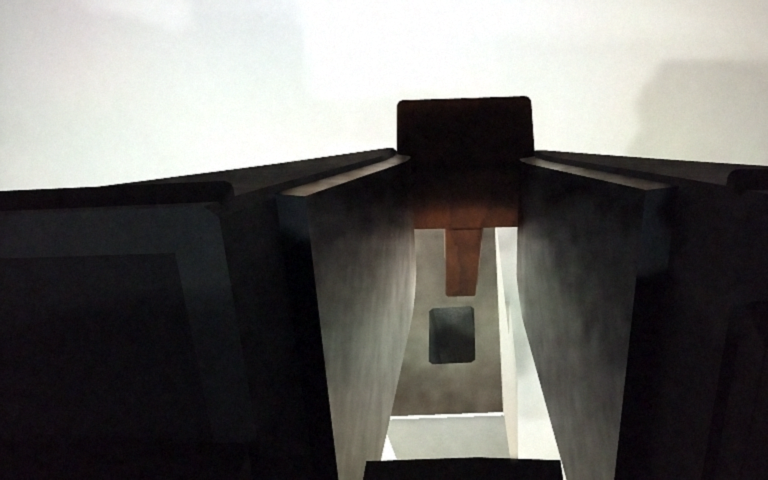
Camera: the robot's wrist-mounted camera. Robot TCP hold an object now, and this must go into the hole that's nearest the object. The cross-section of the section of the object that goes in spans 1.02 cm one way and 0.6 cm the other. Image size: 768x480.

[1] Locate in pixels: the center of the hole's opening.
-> [451, 334]

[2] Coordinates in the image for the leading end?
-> [460, 283]

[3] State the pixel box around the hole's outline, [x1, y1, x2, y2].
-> [428, 305, 475, 364]

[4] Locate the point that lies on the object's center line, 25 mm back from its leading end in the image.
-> [461, 234]

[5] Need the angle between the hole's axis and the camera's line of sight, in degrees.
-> 31.9°

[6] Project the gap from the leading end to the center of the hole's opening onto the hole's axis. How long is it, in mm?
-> 22 mm

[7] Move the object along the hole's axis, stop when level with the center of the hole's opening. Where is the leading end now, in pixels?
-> [470, 341]

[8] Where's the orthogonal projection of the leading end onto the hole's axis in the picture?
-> [439, 276]

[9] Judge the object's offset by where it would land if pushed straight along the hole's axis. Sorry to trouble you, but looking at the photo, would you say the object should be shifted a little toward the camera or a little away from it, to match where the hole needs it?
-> away

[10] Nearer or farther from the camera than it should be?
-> nearer

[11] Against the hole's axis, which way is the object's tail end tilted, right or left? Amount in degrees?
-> Right, 3.5°

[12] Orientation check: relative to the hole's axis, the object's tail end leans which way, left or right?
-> Right

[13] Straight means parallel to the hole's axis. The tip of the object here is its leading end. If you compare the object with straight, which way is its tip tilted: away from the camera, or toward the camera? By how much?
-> Away from the camera, 16.2 degrees

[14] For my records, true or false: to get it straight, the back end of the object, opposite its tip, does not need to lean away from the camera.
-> False
